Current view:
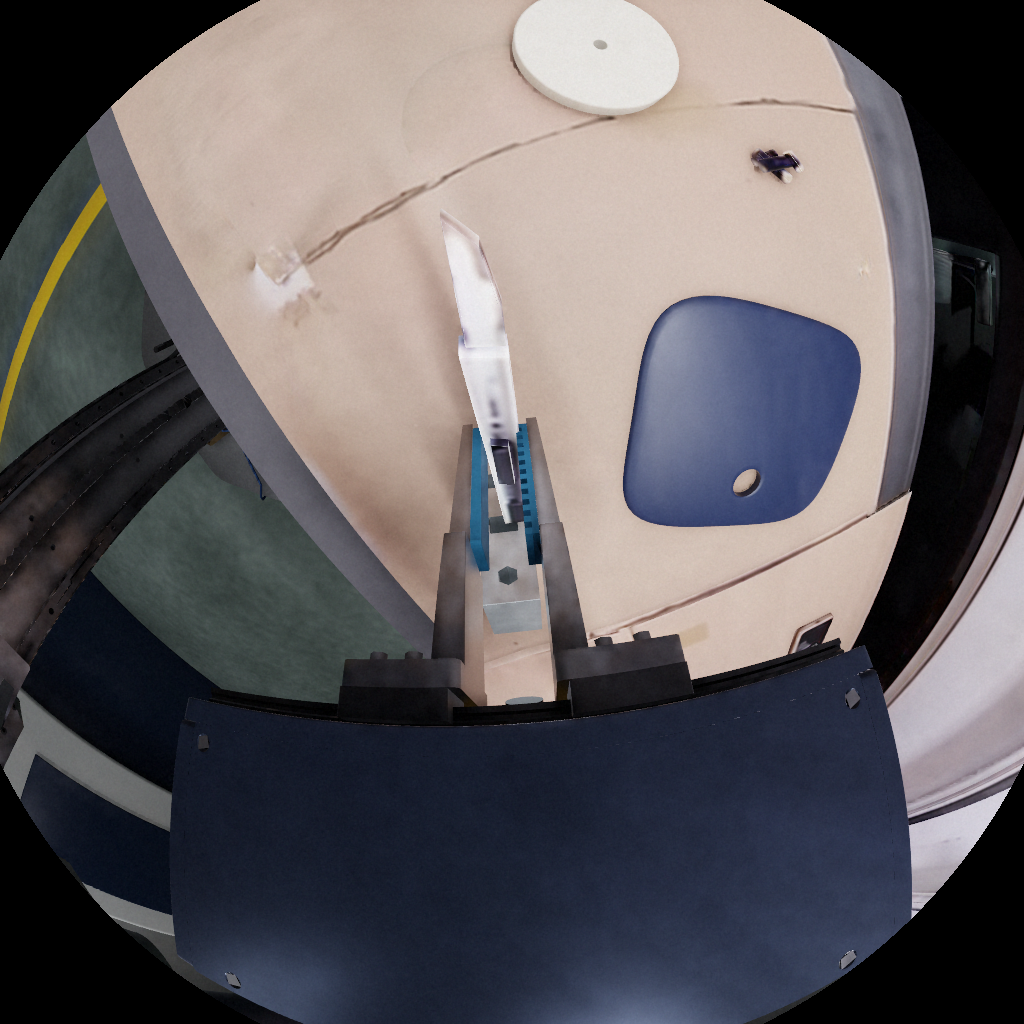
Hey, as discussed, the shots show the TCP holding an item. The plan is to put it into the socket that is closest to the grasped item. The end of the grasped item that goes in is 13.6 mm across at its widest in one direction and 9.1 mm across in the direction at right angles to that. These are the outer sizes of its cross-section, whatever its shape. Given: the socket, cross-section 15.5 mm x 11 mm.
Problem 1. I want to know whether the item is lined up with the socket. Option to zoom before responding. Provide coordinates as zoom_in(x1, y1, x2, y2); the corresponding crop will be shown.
zoom_in(480, 440, 600, 560)
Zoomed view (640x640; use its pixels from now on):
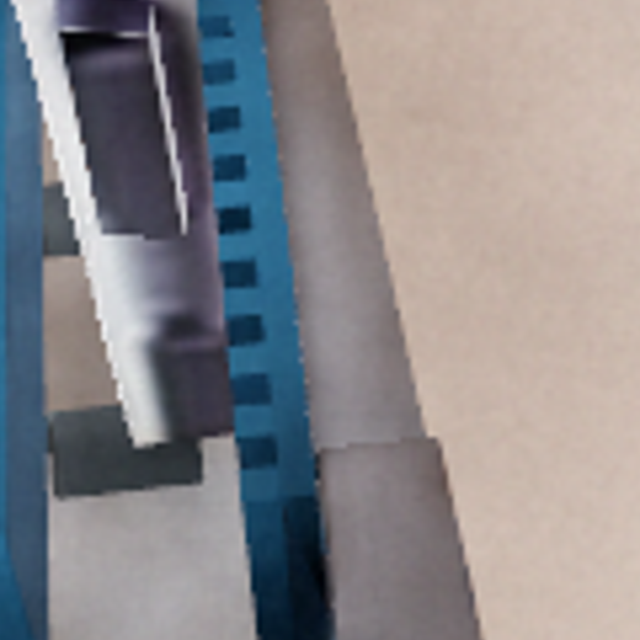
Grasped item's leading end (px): (197, 402)
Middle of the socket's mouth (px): (125, 447)
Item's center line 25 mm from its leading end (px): (179, 301)
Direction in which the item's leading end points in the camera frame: [0.07, 0.37, 0.93]
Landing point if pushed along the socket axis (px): (201, 434)
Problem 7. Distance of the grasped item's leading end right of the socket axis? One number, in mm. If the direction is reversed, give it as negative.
7.9
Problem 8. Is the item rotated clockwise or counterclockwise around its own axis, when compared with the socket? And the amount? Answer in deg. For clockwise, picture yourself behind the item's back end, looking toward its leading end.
1° clockwise
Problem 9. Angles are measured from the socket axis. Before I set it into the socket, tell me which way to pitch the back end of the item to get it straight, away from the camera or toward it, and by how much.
Away from the camera by 14°
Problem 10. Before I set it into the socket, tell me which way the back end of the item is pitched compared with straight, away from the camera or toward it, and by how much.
Toward the camera by 14°
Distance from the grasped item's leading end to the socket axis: 7.9 mm
